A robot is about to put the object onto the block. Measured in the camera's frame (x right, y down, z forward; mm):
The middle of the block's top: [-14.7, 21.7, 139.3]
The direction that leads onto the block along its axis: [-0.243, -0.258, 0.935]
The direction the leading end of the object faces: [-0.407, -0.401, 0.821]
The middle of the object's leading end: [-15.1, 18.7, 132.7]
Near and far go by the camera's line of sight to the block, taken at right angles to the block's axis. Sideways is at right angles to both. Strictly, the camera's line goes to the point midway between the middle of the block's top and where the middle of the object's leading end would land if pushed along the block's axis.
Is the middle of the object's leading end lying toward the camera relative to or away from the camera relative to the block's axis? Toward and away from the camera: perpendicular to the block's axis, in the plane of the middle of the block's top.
toward
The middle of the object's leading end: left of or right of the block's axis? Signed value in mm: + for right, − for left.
-0.3
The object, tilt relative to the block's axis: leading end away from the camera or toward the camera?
toward
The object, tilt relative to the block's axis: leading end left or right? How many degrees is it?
left, 7°
